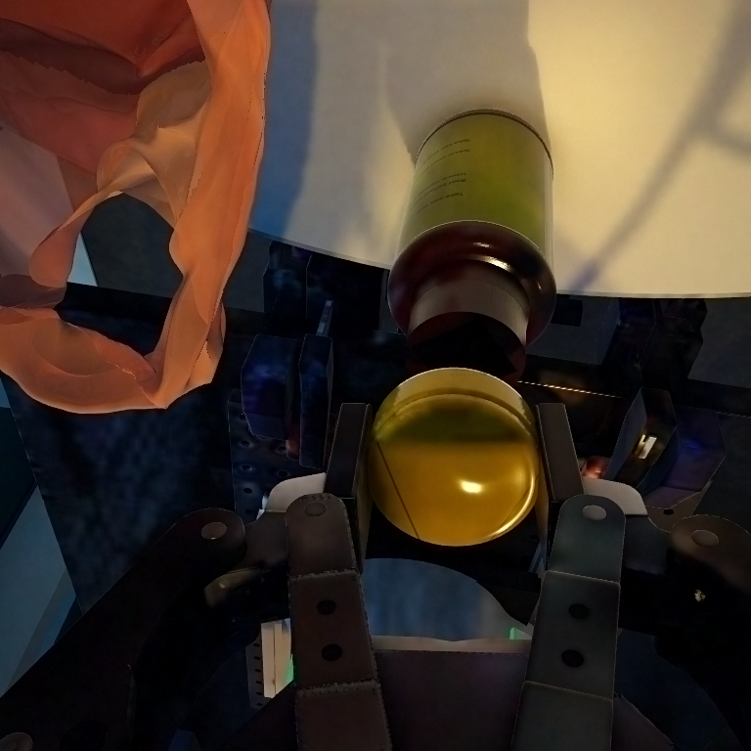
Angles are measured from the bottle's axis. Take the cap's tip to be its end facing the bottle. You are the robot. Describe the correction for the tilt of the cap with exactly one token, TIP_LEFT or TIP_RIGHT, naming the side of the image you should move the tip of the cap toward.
TIP_RIGHT
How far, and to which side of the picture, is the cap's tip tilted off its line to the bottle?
2° to the left
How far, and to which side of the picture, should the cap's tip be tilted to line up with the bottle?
2° to the right
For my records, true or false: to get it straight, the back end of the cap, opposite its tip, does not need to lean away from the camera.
False
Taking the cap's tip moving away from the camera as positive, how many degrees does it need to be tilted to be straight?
-16°
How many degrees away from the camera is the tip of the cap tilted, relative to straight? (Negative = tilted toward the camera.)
16°
